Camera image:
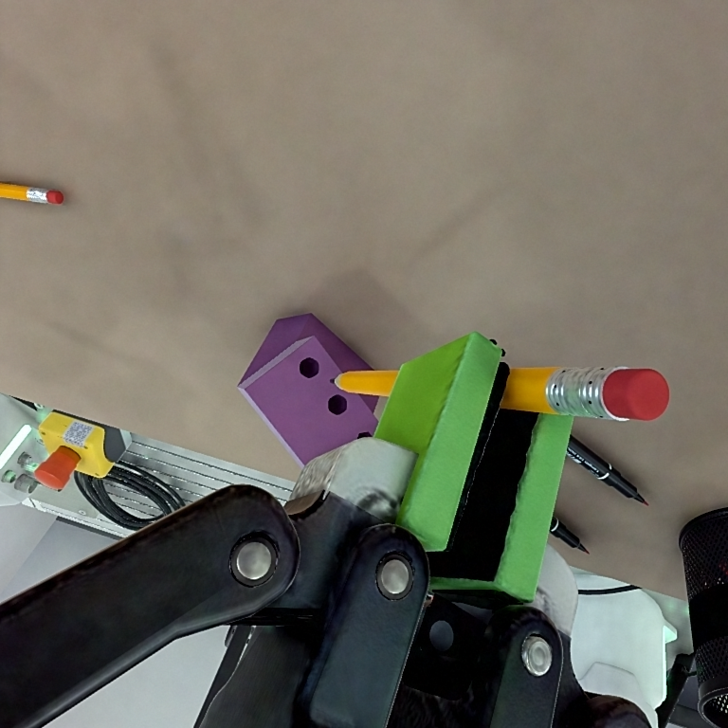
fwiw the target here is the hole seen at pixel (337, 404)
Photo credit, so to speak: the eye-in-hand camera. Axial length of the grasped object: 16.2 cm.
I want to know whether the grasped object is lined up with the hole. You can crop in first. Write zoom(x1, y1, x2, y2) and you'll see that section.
zoom(270, 330, 380, 440)
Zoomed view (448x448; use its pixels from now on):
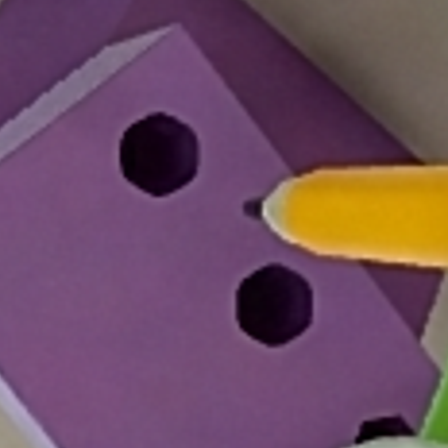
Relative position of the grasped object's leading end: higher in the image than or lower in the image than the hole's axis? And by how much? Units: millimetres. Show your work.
Leading end at (249, 208), hole at (274, 305)
Gap along the axis ≈ 21.3 mm
Pushed straight in, it lands at (204, 206)
Its miss has a component of 99.8 px toward the top of the picture
Scale that way ≈ 9.3 px/mm
Offset = 99.8 / 9.3 = 10.7 mm
So: Higher, 10.7 mm
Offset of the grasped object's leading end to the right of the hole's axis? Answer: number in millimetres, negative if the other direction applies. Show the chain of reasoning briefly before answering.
Leading end at (249, 208), hole at (274, 305)
Gap along the axis ≈ 21.3 mm
Pushed straight in, it lands at (204, 206)
Its miss has a component of 70.4 px left
Scale that way ≈ 9.08 px/mm
Offset = 70.4 / 9.08 = 7.8 mm
So: -7.8
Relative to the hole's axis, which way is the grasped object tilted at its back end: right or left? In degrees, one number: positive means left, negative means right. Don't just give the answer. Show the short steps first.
Leading end at (249, 208)
50 mm back along its center line: (408, 215)
If it were straight, that would be at (394, 215)
The difference has a component of 14.0 px right
At about 12.37 px/mm, that's 14.0 / 12.37 = 1.1 mm
Its back end leans asin(1.1 / 50) = 1° that way, so its leading end points left
So: -1
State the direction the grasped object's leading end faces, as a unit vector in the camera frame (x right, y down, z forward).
[-0.30, 0.02, 0.95]
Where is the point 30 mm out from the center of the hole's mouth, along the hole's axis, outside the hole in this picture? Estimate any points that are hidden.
(348, 321)
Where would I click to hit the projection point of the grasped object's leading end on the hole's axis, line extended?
(325, 316)
